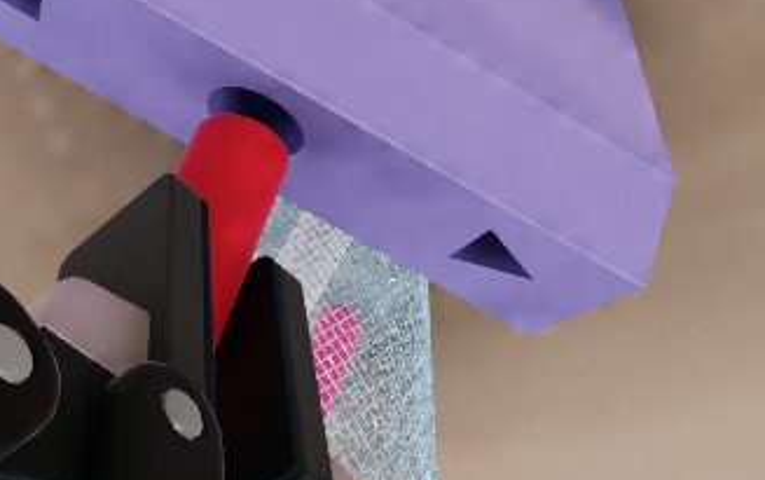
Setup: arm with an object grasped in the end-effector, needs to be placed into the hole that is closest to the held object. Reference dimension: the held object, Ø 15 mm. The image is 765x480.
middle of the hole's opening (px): (255, 122)
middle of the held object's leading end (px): (243, 144)
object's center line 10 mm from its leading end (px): (220, 195)
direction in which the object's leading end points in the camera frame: [0.32, -0.78, 0.53]
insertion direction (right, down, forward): [0.41, -0.80, 0.44]
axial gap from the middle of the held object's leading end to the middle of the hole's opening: 5.6 mm
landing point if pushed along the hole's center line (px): (259, 115)
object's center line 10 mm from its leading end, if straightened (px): (215, 197)
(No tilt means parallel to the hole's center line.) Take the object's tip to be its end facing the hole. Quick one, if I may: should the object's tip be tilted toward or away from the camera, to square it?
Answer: Toward
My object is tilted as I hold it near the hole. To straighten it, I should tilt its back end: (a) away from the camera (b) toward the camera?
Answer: a
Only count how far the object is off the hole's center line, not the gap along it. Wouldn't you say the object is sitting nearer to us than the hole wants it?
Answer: Yes
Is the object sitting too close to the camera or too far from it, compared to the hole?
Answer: Too close
